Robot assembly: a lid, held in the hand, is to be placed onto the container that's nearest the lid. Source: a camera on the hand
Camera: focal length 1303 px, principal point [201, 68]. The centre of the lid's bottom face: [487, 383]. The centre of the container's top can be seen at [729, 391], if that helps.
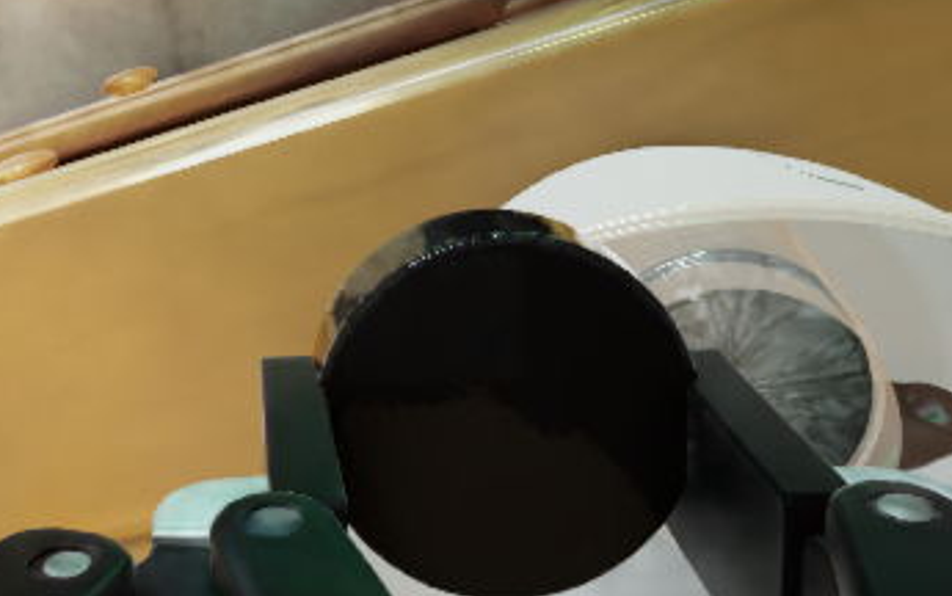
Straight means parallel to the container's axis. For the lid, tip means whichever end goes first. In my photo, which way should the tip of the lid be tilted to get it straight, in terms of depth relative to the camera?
Away from the camera
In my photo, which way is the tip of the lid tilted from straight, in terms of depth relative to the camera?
Toward the camera
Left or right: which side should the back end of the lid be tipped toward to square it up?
Left
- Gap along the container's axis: 41.8 mm
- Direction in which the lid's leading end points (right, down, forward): [0.02, -0.14, 0.99]
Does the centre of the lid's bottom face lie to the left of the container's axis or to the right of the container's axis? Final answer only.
Left
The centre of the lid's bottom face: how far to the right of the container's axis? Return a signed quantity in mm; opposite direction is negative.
-31.1
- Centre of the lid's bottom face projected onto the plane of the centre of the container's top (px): [499, 290]
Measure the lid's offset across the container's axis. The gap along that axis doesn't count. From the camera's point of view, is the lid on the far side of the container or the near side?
The near side
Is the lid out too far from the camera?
No
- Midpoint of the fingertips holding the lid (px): [487, 417]
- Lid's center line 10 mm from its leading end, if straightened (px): [484, 412]
